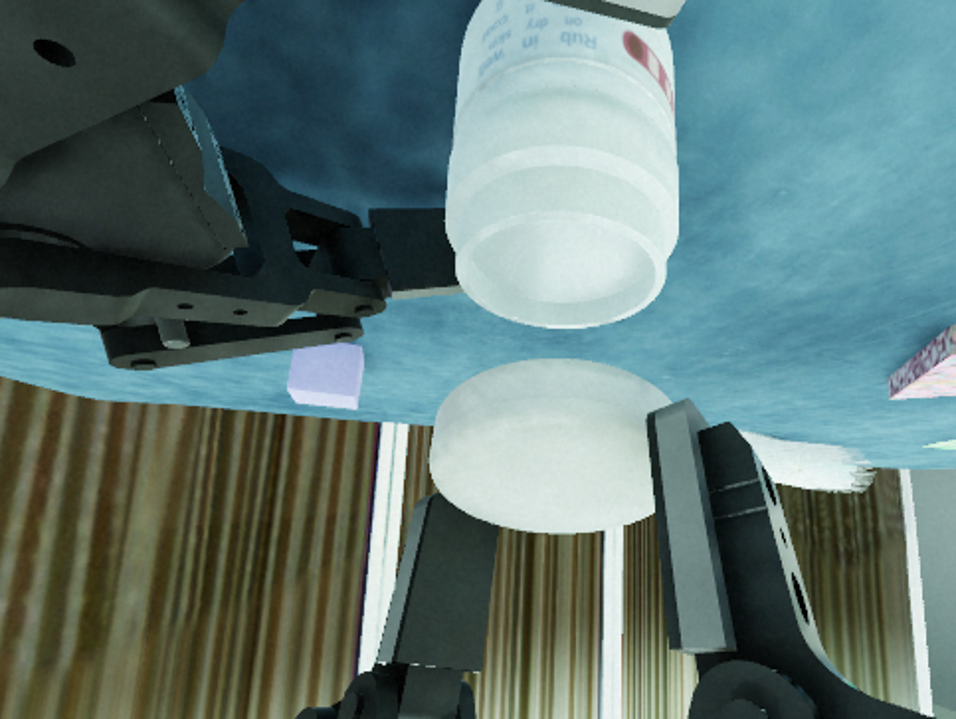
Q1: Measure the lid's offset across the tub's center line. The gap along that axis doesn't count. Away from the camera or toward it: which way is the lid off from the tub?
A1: away

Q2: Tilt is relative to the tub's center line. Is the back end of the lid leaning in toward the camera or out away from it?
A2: toward

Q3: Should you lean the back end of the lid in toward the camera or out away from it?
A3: away

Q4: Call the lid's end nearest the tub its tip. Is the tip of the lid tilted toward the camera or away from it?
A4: away
